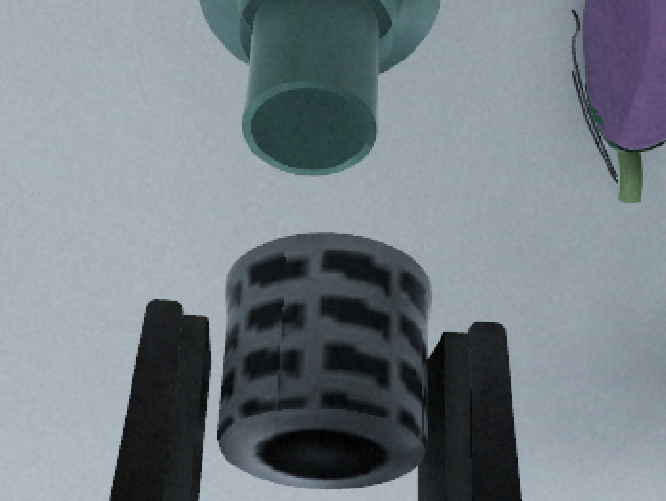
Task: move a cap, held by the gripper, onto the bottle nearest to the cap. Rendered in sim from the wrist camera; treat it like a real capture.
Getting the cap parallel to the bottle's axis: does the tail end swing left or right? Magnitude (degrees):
0 degrees
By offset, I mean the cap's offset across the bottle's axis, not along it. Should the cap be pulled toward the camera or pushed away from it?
pulled
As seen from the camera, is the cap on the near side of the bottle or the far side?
far
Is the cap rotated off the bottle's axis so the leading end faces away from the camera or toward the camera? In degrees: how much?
toward, 1 degree
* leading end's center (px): (328, 292)
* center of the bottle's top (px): (309, 131)
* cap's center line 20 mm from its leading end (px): (322, 431)
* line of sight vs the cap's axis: 58 degrees
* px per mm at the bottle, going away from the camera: 4.7
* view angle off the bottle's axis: 47 degrees
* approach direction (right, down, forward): [0.05, -0.84, 0.54]
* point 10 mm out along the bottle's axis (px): (305, 183)
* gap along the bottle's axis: 27.2 mm
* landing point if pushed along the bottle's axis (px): (335, 140)
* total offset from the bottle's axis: 4.2 mm
